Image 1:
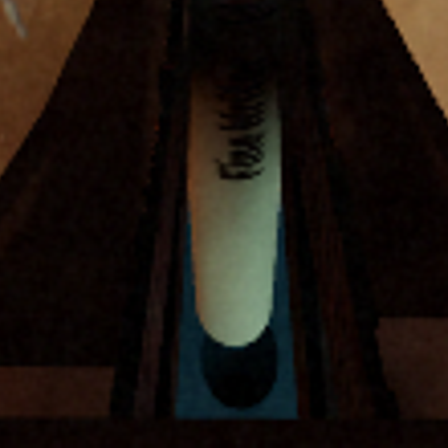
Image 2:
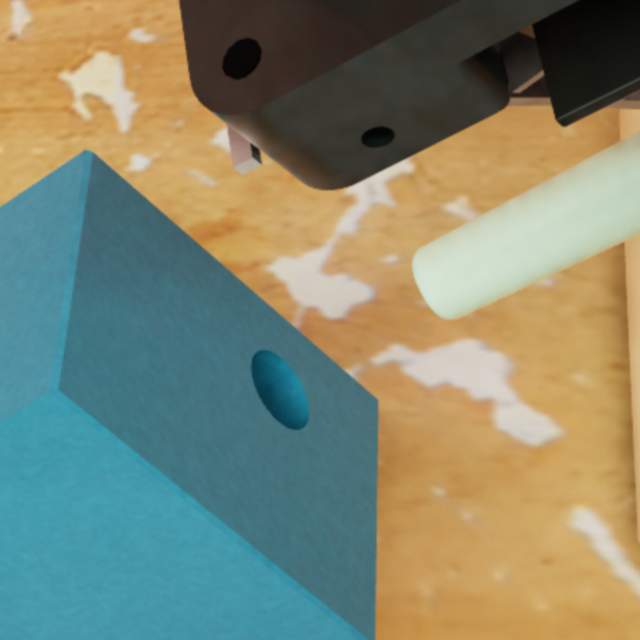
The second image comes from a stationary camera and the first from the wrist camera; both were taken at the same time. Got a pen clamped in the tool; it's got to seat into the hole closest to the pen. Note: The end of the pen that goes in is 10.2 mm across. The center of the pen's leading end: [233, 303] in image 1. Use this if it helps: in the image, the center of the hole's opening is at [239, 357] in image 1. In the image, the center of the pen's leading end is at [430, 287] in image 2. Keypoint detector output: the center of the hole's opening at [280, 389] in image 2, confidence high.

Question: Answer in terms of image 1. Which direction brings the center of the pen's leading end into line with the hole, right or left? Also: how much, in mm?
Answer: Right, 0.8 mm

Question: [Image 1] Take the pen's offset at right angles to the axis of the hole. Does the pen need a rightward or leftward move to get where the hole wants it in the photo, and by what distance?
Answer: Rightward, 0.8 mm

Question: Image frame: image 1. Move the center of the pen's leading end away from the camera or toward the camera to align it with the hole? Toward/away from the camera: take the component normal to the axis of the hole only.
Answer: Away

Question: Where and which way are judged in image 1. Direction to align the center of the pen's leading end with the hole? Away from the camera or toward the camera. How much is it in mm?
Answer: Away, 2.0 mm

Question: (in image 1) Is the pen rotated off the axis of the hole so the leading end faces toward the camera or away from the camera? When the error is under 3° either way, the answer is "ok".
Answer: Toward
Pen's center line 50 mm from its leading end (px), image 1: [235, 60]
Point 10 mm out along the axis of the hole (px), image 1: [239, 329]
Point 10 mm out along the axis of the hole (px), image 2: [343, 354]
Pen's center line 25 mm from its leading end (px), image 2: [618, 193]
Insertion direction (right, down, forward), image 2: [-0.69, 0.46, 0.56]
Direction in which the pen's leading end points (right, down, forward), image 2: [-0.74, 0.43, 0.52]
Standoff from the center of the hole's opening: 24.9 mm
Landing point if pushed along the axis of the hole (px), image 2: [269, 378]
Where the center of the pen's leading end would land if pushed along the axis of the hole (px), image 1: [233, 375]

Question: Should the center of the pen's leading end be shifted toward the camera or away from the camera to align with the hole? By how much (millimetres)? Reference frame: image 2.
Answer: Away, 1.0 mm

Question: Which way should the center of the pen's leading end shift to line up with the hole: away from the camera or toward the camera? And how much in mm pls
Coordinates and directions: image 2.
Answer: Away, 1.0 mm
